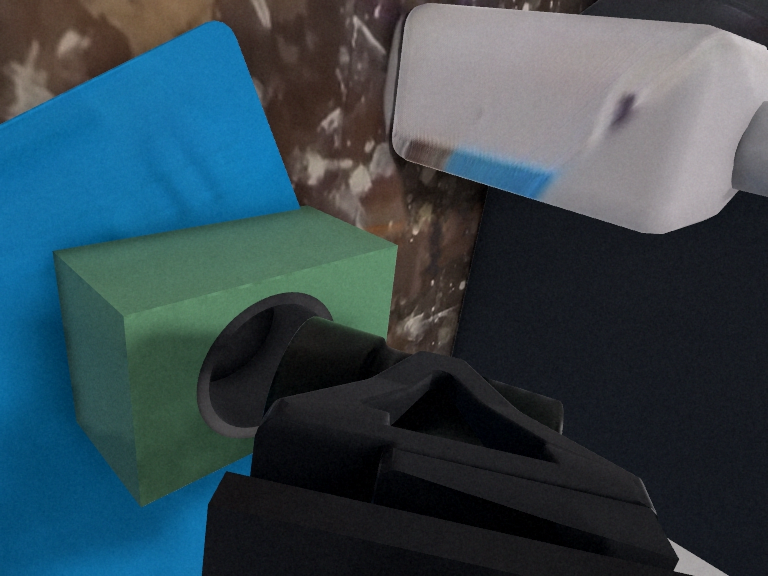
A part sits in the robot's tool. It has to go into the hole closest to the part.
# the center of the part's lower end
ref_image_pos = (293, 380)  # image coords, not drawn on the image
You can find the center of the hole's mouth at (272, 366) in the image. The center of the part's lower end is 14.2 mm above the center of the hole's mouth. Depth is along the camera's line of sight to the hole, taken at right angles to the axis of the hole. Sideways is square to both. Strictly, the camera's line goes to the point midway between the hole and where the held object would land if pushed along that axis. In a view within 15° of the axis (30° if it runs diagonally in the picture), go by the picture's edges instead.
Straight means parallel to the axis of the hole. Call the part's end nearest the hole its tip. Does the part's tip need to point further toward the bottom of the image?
No
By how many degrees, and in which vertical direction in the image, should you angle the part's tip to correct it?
17° up
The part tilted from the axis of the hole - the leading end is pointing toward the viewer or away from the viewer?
toward
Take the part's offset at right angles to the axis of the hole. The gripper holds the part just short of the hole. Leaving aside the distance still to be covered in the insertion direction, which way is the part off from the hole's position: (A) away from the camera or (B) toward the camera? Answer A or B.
B
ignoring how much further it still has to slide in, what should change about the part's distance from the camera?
make it farther
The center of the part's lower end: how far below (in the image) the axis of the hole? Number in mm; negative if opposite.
-0.4
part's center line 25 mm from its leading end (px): (367, 406)
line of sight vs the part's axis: 74°
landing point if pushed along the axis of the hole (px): (267, 361)
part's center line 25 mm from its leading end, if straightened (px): (345, 420)
